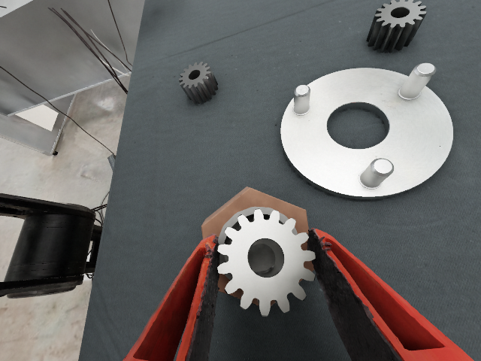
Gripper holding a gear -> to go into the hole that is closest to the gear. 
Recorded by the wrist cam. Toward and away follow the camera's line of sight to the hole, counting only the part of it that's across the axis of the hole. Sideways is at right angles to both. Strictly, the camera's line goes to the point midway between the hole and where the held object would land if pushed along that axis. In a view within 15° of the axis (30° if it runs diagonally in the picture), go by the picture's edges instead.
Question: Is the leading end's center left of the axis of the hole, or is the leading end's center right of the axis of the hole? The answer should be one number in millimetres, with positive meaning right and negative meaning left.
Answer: -1
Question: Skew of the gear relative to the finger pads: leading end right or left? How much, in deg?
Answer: Left, 1°
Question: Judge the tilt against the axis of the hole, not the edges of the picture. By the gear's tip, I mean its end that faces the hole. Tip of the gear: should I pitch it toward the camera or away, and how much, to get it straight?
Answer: Toward, 22°
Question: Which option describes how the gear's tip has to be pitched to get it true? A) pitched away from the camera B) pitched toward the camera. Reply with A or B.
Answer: B
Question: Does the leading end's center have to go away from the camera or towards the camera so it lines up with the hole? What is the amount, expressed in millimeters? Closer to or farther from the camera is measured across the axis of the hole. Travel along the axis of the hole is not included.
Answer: 0 mm
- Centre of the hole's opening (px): (258, 248)
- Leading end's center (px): (261, 258)
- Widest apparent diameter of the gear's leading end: 84 px
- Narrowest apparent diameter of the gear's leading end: 77 px
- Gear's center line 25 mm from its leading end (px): (265, 257)
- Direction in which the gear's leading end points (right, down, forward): [0.03, 0.38, 0.92]
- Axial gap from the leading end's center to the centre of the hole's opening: 13 mm
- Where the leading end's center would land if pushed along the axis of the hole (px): (258, 249)
